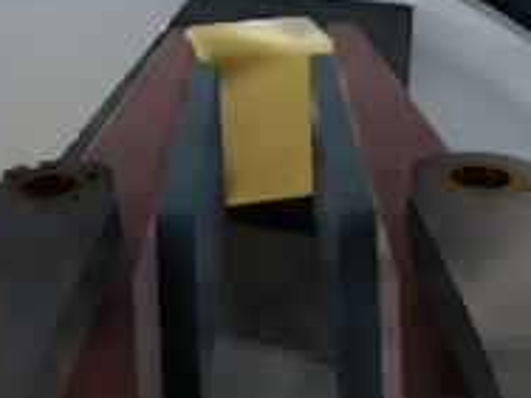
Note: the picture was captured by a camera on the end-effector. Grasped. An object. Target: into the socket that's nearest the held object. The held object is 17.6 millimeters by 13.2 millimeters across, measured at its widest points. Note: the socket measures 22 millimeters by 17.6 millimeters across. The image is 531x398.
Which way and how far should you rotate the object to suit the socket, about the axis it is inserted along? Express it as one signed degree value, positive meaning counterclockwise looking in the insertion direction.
-27°
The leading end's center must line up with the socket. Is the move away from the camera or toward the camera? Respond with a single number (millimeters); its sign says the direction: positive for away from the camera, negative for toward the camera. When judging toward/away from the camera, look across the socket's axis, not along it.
+10.9
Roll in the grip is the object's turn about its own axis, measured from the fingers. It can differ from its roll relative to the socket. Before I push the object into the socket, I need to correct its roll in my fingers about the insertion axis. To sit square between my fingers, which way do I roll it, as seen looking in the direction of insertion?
Clockwise
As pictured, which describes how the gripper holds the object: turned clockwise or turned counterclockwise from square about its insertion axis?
It's held turned counterclockwise from square.
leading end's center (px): (261, 177)
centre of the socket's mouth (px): (262, 192)
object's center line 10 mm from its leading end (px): (261, 105)
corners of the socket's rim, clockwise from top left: (203, 152), (345, 173), (330, 239), (172, 213)
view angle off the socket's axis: 60 degrees
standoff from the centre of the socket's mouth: 8.5 mm
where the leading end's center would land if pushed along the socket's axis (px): (259, 236)
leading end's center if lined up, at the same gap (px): (263, 137)
